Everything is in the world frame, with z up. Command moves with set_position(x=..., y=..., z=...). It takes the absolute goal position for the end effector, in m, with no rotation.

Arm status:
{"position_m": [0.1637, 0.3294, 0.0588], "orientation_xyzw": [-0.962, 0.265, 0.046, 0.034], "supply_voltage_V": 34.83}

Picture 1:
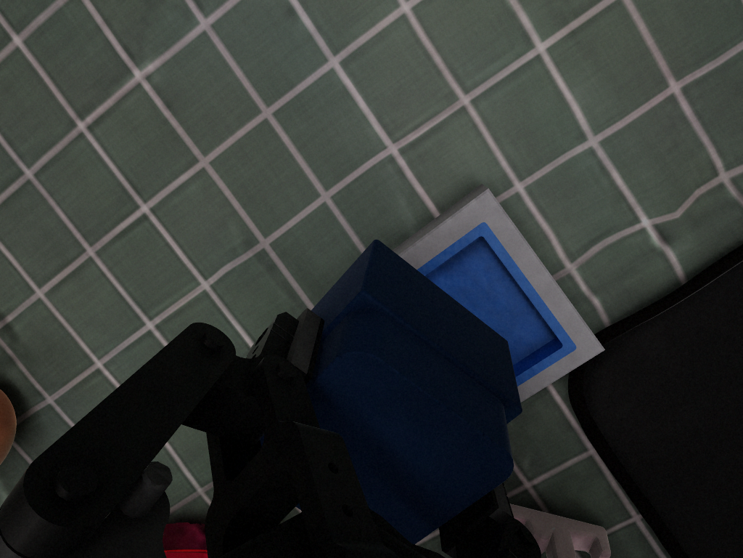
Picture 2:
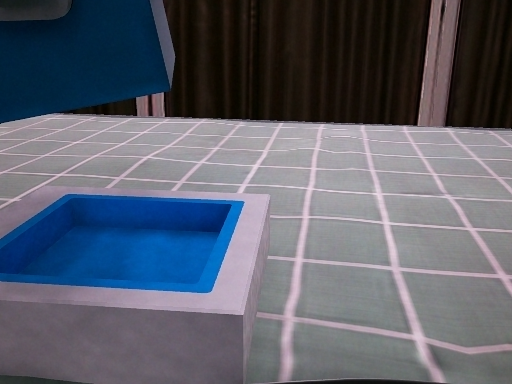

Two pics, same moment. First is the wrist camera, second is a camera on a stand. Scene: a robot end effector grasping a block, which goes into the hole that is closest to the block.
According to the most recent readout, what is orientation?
[-0.962, 0.265, 0.046, 0.034]
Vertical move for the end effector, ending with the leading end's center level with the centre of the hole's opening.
set_position(x=0.1637, y=0.3294, z=0.0149)
